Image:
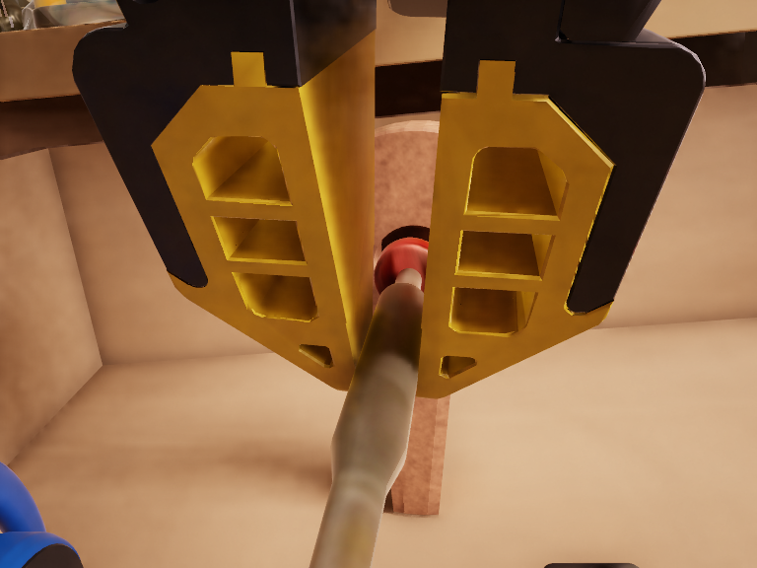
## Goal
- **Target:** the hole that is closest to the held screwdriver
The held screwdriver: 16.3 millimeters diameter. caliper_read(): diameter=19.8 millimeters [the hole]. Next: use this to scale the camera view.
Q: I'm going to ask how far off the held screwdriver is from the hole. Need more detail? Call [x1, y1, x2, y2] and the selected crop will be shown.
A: [300, 200, 530, 430]
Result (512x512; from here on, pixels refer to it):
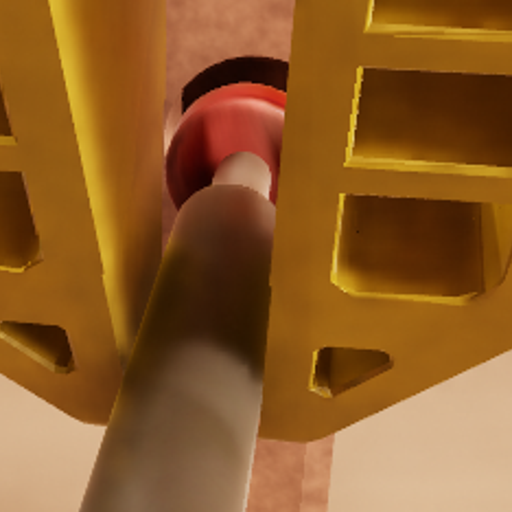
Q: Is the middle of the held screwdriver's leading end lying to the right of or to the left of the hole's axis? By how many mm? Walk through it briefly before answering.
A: Leading end at (248, 154), hole at (254, 145)
Gap along the axis ≈ 4.5 mm
Pushed straight in, it lands at (252, 141)
Its miss has a component of 3.4 px to the left
Scale that way ≈ 9.22 px/mm
Offset = 3.4 / 9.22 = 0.4 mm
Answer: Left, 0.4 mm
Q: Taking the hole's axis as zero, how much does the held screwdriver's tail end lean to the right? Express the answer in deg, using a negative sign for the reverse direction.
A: 1
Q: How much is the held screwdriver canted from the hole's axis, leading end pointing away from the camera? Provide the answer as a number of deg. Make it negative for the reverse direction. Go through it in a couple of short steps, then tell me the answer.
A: If it were straight, the held screwdriver would be seen about 19° from end-on
It's seen about 21° from end-on
Its tail end leans 21 - 19 = 2° further from the camera, so its leading end points nearer to the camera
Answer: -2
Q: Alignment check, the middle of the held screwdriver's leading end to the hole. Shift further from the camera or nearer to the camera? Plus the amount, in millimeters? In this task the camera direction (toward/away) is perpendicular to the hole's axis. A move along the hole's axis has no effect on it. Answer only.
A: Further, 0.3 mm
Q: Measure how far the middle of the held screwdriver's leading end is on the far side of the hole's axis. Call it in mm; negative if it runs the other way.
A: -0.3
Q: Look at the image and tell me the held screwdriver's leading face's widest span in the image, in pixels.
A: 155 px
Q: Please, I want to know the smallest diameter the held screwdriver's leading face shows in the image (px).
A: 144 px
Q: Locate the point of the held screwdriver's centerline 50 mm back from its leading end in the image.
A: (191, 396)
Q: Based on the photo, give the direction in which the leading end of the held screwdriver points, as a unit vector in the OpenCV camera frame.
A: [0.13, -0.37, 0.92]
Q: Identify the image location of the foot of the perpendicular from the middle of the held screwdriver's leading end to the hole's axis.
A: (251, 158)
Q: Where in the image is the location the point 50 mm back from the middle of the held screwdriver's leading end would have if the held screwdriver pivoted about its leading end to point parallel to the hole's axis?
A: (189, 368)
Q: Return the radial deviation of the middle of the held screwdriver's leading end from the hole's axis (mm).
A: 0.5 mm
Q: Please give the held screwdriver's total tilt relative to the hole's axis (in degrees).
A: 3 degrees
